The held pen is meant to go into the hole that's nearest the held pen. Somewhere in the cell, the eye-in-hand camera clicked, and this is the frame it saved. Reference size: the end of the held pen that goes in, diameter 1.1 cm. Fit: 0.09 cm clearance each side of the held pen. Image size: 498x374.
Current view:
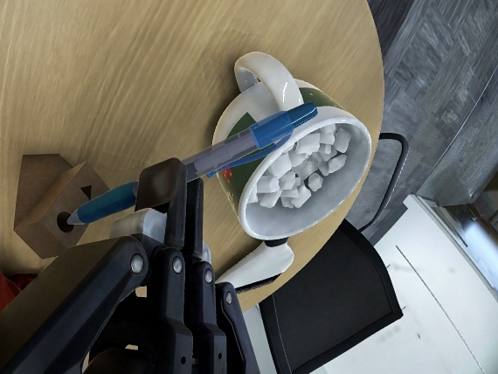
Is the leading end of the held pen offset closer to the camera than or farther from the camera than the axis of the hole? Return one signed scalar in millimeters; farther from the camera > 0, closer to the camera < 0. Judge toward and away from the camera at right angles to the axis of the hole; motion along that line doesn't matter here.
-4
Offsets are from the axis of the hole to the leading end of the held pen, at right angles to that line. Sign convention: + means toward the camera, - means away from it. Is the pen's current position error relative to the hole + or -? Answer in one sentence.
The error is +.
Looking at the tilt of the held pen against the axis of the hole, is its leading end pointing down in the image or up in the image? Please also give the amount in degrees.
4° down
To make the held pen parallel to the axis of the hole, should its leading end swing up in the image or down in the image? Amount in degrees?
4° up
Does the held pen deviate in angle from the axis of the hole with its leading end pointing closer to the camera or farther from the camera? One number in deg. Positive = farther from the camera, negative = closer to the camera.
-4
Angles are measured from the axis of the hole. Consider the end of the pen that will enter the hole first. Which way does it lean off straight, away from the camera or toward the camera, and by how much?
Toward the camera, 4°
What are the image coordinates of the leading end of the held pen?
(67, 222)
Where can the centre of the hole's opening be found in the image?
(65, 222)
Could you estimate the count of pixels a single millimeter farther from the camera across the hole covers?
1.3
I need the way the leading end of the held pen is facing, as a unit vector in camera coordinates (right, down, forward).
[-0.85, 0.40, 0.34]
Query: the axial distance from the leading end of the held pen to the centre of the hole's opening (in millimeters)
7
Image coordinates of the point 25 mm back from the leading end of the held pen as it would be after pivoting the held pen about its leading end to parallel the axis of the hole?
(96, 213)
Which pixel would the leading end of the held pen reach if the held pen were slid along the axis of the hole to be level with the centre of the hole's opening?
(60, 224)
